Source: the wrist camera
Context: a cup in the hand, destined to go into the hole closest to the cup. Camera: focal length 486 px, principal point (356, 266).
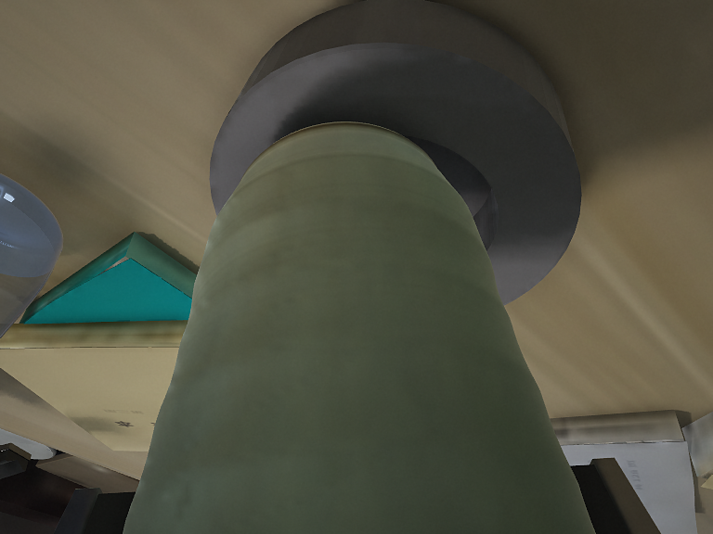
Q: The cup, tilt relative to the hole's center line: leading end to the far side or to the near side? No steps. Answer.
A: far side
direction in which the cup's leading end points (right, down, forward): [-0.06, -0.74, 0.67]

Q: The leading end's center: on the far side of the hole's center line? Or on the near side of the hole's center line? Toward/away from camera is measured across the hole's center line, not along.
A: near side

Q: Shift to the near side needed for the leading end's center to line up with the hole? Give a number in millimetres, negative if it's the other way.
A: -14.4
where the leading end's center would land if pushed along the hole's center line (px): (345, 184)

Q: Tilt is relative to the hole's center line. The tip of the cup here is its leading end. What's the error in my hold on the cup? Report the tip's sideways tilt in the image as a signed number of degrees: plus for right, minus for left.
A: -11°

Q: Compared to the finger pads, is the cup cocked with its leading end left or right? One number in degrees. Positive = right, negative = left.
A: 0
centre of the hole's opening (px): (386, 224)
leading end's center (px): (340, 205)
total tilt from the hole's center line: 11°
